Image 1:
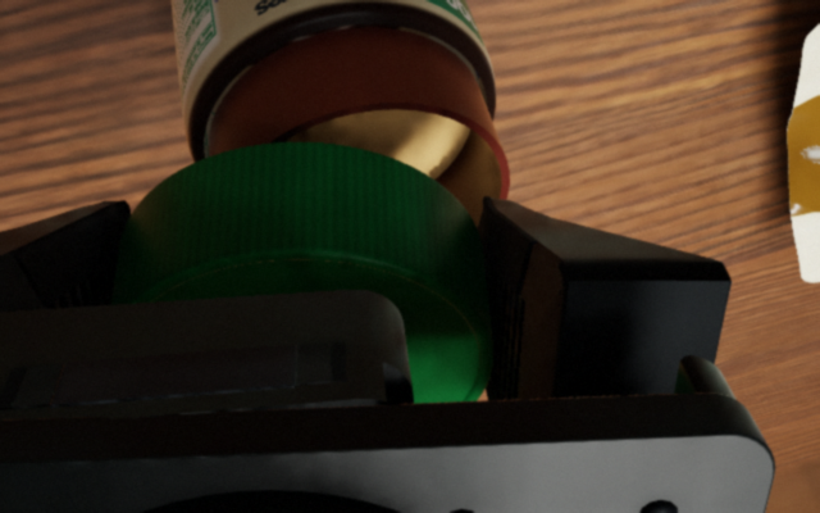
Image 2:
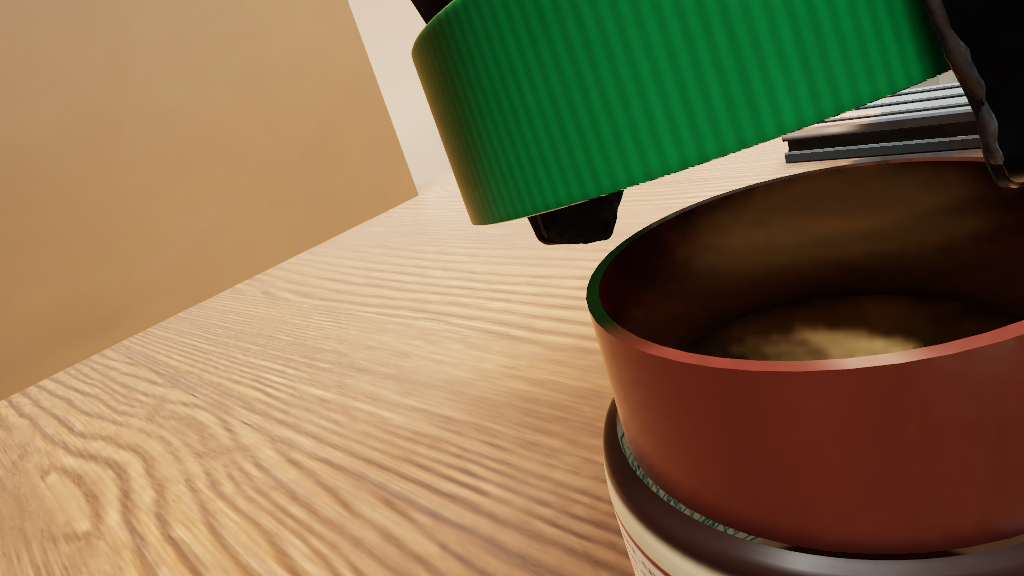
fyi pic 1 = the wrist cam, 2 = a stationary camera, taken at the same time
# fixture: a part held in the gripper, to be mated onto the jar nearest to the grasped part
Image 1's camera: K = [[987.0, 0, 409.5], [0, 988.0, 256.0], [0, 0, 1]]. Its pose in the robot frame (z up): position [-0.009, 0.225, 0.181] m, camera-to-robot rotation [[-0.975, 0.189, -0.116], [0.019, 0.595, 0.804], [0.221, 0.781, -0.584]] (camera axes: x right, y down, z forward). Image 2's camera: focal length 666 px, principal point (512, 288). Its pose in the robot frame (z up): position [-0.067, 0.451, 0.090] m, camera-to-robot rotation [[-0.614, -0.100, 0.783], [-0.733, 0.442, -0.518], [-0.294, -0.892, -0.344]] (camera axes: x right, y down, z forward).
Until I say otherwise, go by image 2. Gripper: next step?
Swing the part's back end 6° right and 8° to the near side, pivoting on its leading end. Move the part 11.2 mm right and 10.1 mm to the near side. Then push it straight on.

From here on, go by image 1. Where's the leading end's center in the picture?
(304, 272)

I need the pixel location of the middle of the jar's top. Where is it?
(368, 211)

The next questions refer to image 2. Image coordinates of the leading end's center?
(708, 134)

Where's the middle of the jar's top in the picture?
(822, 239)

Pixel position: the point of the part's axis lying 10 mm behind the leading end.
(685, 61)

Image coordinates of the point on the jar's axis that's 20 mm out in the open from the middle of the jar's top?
(798, 74)

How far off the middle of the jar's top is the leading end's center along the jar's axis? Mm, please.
13.6 mm

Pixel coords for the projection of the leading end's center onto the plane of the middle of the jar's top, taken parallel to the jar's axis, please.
(727, 228)

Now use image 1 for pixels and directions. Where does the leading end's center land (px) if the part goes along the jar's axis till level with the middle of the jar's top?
(293, 217)

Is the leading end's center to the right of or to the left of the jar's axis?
left

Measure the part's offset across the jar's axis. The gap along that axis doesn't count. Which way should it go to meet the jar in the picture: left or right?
Right
